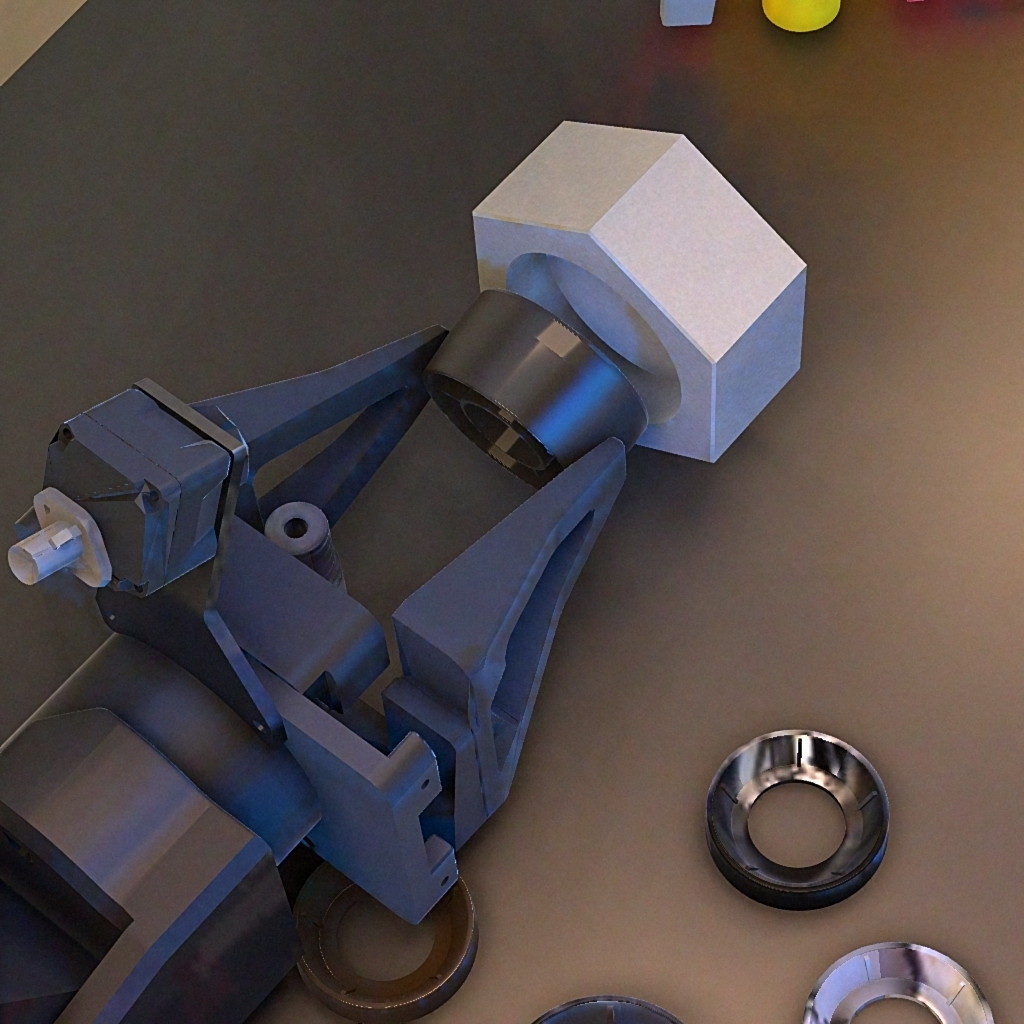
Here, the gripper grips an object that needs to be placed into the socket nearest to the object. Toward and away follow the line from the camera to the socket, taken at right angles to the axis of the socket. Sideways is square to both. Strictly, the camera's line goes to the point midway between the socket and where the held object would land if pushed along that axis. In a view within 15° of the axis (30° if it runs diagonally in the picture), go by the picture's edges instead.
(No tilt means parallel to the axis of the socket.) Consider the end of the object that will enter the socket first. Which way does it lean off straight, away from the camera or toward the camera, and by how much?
Toward the camera, 10.1°
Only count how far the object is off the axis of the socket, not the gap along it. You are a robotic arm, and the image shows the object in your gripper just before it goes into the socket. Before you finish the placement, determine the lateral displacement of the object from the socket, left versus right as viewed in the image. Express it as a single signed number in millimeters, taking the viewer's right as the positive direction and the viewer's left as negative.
-1 mm
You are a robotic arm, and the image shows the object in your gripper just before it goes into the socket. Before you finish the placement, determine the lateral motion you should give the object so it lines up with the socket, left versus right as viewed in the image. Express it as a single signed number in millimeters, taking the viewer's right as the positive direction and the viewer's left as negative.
+1 mm
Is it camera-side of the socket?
No.
